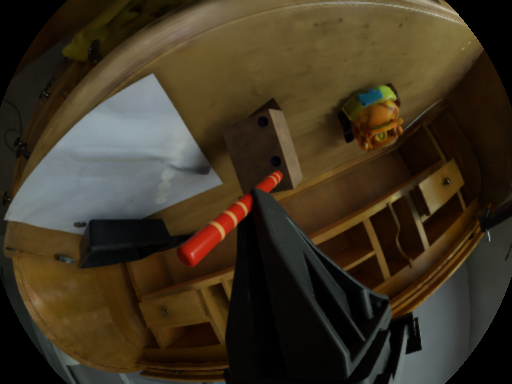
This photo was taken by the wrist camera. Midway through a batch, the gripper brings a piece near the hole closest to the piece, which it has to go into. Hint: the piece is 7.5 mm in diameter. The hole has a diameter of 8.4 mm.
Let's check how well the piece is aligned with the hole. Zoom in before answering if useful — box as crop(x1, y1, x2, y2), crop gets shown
crop(230, 110, 330, 210)
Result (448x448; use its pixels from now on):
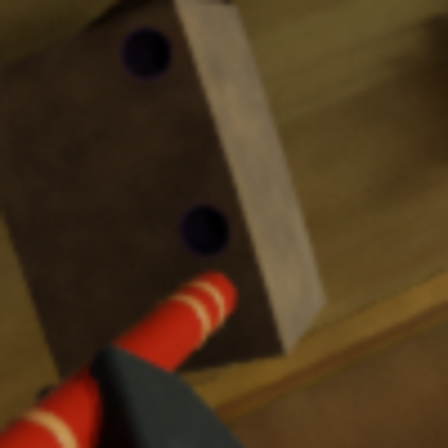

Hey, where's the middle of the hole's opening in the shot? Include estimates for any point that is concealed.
(204, 230)

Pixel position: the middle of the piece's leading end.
(214, 293)

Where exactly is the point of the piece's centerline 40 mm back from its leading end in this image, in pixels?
(93, 400)

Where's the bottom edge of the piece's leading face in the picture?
(213, 316)

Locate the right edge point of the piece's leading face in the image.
(238, 296)

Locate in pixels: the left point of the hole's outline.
(180, 228)

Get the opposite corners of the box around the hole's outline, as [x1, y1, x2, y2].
[180, 206, 228, 255]

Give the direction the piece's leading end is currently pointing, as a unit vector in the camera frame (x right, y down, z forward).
[0.41, -0.35, 0.84]

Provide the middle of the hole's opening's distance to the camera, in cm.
14.0 cm

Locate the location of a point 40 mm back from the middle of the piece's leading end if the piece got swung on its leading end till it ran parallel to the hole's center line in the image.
(88, 397)

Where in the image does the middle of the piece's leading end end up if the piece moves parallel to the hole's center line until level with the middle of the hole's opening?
(252, 261)

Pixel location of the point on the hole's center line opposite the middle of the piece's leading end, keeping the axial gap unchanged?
(159, 258)

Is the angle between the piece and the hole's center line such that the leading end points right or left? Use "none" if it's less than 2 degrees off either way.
none

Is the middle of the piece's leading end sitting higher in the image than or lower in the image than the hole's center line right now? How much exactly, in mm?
Lower, 4.2 mm
